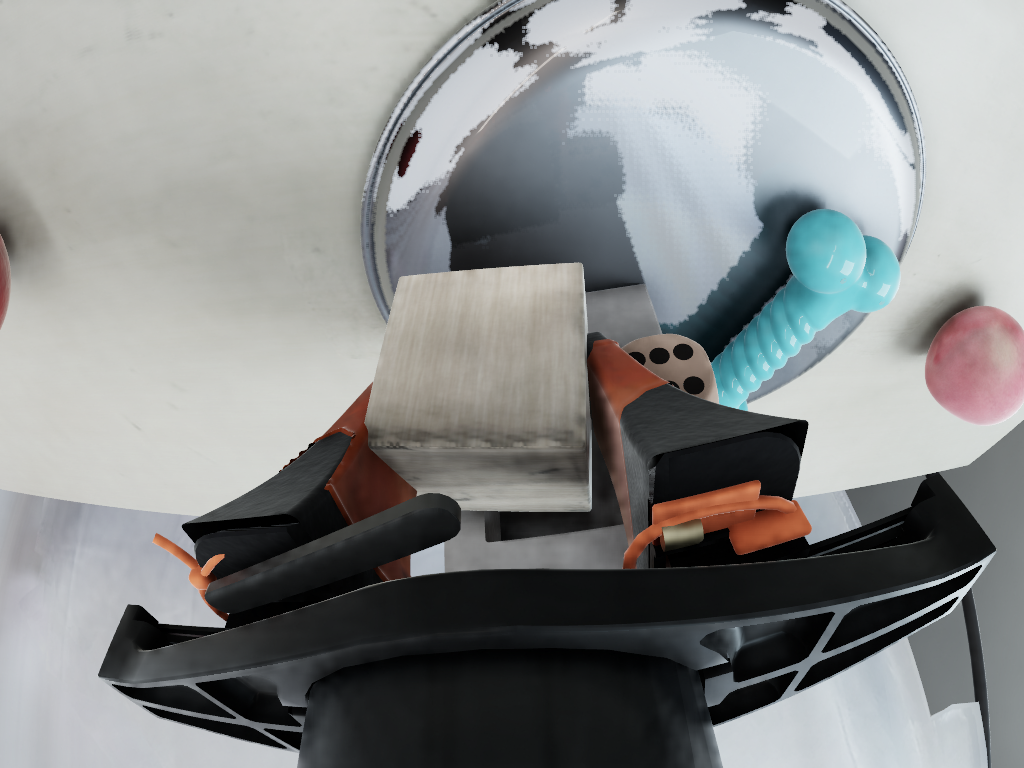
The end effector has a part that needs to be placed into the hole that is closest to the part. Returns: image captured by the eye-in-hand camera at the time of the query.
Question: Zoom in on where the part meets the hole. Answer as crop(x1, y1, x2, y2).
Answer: crop(220, 210, 720, 710)
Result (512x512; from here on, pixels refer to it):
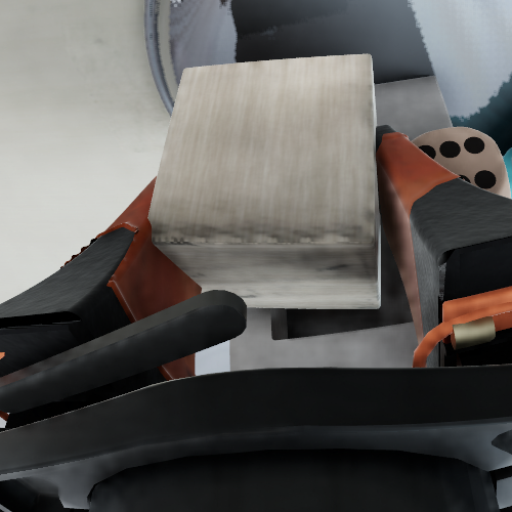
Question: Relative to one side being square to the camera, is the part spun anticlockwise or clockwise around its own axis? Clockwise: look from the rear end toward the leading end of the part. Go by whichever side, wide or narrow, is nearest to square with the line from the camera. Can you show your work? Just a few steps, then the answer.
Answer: Across its leading end, its midline runs from (223, 231) to (380, 229)
Square to the camera, that would run from (225, 260) to (373, 200)
So it's rolled about 24° clockwise
So: clockwise
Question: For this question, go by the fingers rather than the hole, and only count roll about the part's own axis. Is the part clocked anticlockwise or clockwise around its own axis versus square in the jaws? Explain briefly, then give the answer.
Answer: Across its leading end, its midline runs from (223, 231) to (380, 229)
Square in the fingers, that would run from (222, 244) to (378, 215)
So it's rolled about 11° clockwise
So: clockwise
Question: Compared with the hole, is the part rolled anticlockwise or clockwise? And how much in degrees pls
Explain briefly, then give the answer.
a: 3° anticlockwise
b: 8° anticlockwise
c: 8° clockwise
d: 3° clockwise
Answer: Across its leading end, its midline runs from (223, 231) to (380, 229)
Matched to the hole, that would run from (222, 241) to (379, 218)
So it's rolled about 8° clockwise
So: c
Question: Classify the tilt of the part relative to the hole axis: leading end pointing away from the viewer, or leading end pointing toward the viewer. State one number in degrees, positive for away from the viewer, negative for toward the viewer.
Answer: +4
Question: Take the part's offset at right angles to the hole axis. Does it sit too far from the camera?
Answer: Yes.
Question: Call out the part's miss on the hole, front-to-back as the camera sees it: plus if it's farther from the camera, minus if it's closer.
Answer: +8.2 mm
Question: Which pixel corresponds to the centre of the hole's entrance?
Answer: (352, 247)
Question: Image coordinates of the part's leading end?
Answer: (299, 230)
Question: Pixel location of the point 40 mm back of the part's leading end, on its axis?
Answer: (270, 158)
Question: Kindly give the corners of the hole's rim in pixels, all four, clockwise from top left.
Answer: (265, 189), (419, 164), (454, 314), (271, 340)
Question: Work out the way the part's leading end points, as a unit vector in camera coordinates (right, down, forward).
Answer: [0.17, 0.50, 0.85]
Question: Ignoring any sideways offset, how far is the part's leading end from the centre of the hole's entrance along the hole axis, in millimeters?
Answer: 4.3 mm
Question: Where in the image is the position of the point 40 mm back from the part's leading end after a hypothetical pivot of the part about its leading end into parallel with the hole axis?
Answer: (268, 148)
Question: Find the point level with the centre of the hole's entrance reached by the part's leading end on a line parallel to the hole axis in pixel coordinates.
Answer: (302, 237)
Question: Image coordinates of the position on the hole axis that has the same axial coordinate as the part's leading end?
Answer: (350, 240)
